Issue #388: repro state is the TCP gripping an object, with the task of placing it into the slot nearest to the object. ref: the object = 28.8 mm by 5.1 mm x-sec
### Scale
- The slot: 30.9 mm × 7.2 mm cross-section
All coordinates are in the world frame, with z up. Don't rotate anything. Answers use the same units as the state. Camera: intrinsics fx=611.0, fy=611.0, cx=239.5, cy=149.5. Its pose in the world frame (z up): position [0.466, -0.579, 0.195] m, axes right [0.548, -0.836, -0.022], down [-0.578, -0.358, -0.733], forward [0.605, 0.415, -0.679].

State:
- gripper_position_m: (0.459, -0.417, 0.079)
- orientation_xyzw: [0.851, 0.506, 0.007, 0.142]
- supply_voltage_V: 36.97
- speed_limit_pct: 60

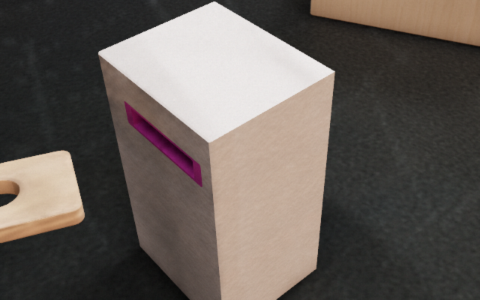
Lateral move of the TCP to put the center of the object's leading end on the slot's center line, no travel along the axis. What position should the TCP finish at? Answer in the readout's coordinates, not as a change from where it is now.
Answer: (0.458, -0.421, 0.081)
